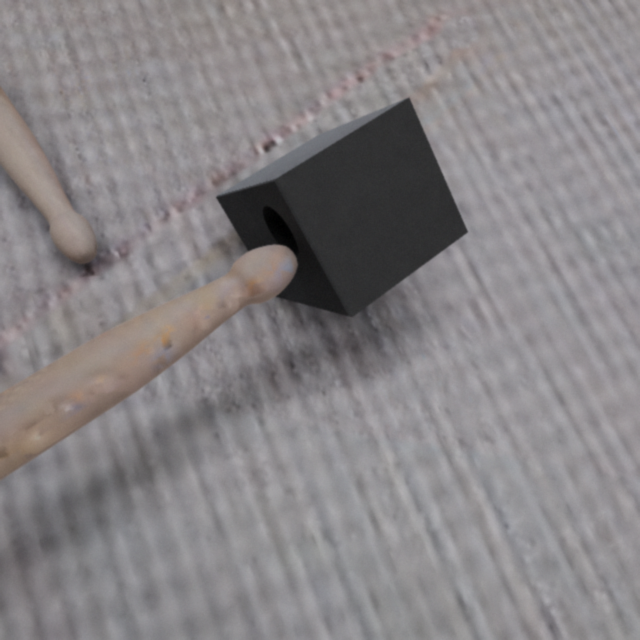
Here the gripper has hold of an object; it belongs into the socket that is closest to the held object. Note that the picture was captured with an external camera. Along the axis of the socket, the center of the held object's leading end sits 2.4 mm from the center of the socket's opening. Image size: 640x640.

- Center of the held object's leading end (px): [292, 255]

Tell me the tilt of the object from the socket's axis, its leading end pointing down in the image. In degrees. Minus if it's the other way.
2

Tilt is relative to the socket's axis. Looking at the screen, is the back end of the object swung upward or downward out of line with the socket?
upward

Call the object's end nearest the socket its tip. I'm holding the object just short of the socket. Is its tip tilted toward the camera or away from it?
Away from the camera.

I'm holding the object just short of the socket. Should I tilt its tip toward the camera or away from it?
Toward the camera.
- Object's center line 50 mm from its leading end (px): [125, 359]

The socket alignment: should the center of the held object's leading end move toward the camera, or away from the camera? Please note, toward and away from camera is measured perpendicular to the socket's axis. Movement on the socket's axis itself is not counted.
Away

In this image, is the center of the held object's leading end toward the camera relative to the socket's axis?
Yes
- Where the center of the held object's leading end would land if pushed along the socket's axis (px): [299, 250]
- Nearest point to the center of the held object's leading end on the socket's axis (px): [273, 236]
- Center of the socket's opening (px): [280, 232]
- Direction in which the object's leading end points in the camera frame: [0.76, -0.53, 0.39]
